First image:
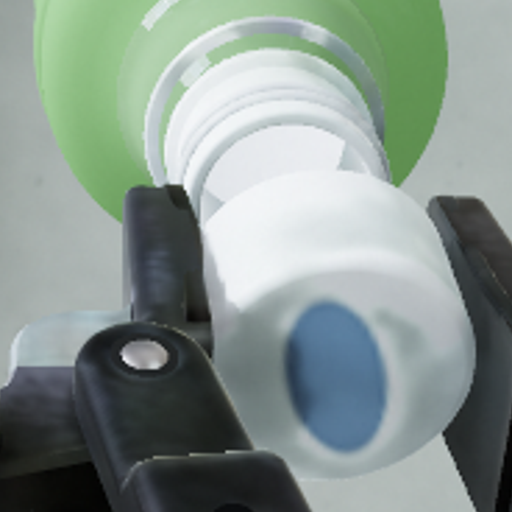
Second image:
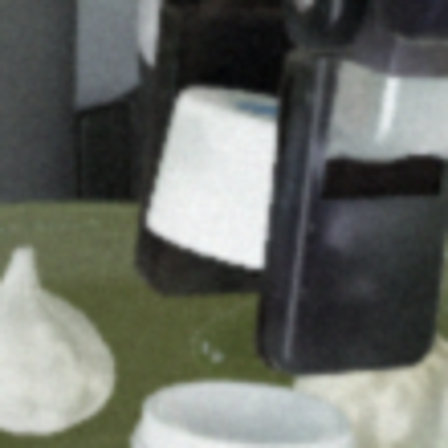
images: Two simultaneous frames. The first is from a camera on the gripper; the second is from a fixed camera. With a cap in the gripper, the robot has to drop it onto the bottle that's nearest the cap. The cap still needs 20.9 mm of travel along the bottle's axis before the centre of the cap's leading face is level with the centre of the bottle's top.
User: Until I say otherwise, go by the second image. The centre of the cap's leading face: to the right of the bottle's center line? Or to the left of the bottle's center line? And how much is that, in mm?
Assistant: 0.1 mm left

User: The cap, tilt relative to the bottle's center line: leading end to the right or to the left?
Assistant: Left

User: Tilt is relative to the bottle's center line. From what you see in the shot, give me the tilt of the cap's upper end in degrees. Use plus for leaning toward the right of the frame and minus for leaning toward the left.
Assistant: 6.5°

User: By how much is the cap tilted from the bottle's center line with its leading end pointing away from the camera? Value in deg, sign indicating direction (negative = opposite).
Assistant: -4.1

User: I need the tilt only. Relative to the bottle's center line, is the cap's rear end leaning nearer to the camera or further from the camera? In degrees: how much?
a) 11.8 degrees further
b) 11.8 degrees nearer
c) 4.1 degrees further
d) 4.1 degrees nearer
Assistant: c
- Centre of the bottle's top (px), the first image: [288, 208]
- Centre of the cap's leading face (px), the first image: [313, 284]
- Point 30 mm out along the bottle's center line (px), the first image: [326, 324]
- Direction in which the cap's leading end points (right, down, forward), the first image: [-0.08, -0.55, 0.83]
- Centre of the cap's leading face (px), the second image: [267, 248]
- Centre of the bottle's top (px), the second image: [248, 411]
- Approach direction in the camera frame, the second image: [-0.13, 0.98, 0.15]
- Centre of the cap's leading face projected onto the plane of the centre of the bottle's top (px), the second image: [247, 411]
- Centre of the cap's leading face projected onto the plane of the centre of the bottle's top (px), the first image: [287, 207]
